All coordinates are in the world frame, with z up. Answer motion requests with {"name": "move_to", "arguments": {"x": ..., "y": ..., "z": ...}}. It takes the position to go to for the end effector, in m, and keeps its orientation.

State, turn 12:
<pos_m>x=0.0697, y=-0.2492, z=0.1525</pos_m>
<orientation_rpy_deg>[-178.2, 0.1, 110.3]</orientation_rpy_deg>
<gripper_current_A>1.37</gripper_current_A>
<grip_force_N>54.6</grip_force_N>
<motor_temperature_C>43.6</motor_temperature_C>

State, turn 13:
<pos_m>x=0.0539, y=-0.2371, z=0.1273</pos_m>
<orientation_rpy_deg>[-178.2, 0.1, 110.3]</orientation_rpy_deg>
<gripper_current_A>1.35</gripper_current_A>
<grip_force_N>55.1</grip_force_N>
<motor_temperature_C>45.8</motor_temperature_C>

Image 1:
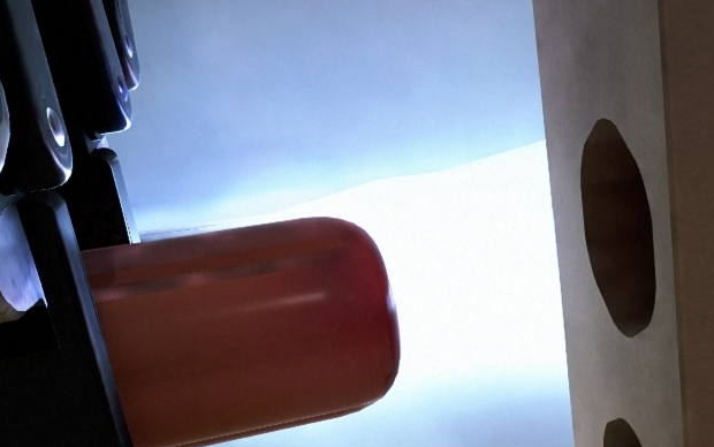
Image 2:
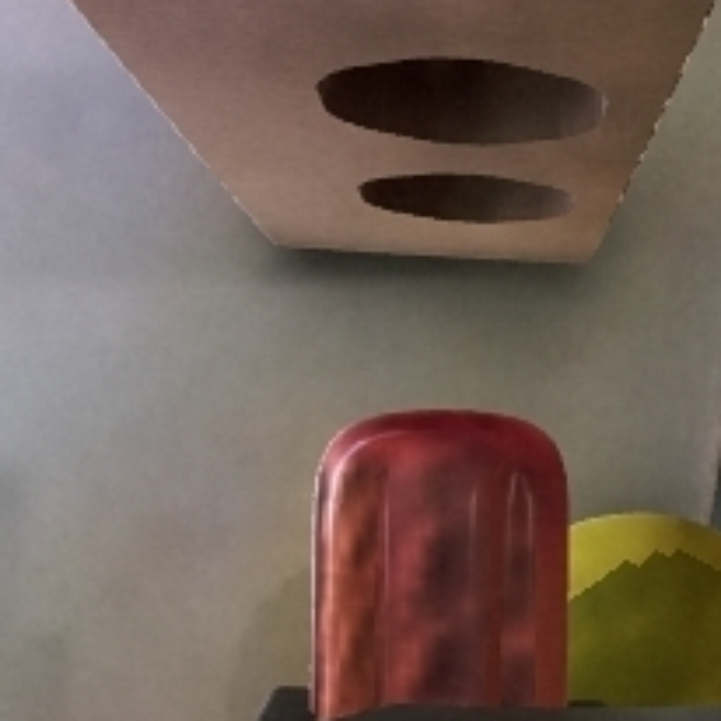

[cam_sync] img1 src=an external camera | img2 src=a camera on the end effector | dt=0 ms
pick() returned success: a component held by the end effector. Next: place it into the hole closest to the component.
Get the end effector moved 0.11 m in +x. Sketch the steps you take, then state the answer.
Now at x=0.0539, y=-0.2371, z=0.1273
Move by x=0.1100, y=0.0000, z=0.0000
x: 0.0539 + 0.1100 = 0.1639
y: -0.2371 + 0.0000 = -0.2371
z: 0.1273 + 0.0000 = 0.1273
So: {"name": "move_to", "arguments": {"x": 0.1639, "y": -0.2371, "z": 0.1273}}
